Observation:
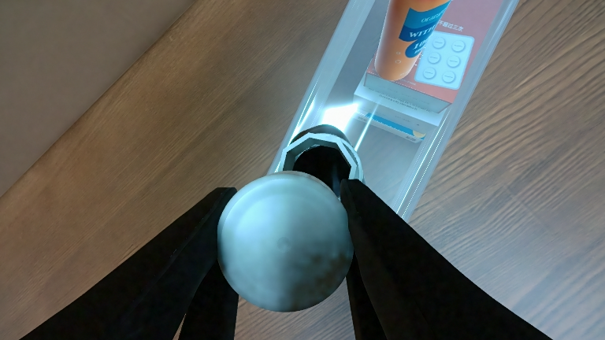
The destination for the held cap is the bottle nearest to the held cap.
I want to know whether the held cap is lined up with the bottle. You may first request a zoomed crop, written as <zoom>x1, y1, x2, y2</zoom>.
<zoom>170, 30, 480, 340</zoom>
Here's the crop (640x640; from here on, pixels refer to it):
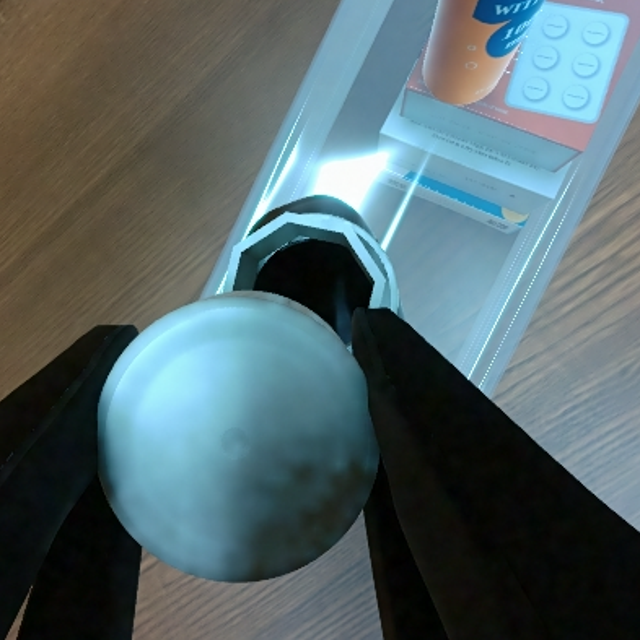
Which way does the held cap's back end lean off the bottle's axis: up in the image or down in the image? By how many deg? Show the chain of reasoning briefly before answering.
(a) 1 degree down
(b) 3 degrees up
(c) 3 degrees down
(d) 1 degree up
Leading end at [247, 402]
10 mm back along its center line: [240, 425]
If it were straight, that would be at [225, 419]
The difference has a component of 5.9 px down in the image
At about 9.13 px/mm, that's 5.9 / 9.13 = 0.6 mm
Its back end leans asin(0.6 / 10) = 3° that way, so its leading end points up in the image
Final answer: c
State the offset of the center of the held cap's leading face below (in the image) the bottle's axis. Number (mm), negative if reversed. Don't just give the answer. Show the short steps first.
Leading end at [247, 402], bottle at [299, 294]
Gap along the axis ≈ 6.2 mm
Pushed straight on, it lands at [257, 394]
Its miss has a component of 101.0 px down in the image
Scale that way ≈ 6.91 px/mm
Offset = 101.0 / 6.91 = 14.6 mm
Final answer: 14.6
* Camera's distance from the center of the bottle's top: 6.7 cm
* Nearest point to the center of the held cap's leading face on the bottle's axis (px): [293, 292]
